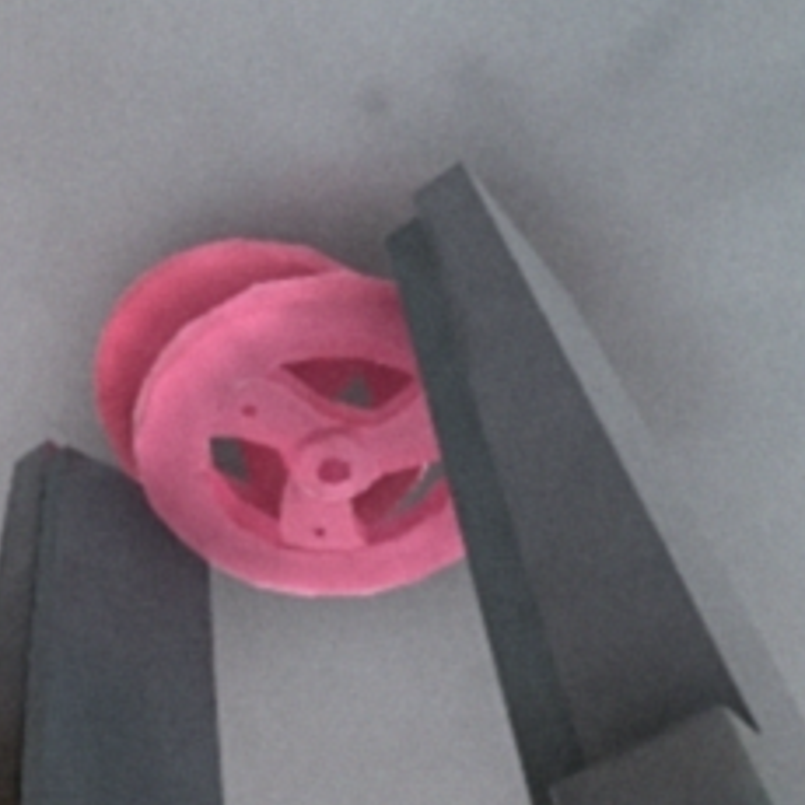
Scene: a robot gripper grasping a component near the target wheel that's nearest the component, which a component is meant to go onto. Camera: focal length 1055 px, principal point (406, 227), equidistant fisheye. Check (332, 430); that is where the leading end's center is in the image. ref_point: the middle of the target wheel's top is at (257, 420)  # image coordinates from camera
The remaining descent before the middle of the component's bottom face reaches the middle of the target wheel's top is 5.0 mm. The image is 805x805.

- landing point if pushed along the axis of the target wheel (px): (340, 397)
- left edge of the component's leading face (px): (143, 389)
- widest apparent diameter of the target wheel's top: 348 px
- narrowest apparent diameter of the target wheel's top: 287 px
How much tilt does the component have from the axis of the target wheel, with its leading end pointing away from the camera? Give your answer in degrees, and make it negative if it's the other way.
-3
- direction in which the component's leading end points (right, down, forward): [-0.08, -0.47, 0.88]
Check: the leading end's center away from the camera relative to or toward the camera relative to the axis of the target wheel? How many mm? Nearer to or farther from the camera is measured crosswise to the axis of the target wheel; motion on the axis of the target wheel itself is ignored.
toward, 4.8 mm
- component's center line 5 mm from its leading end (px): (334, 472)
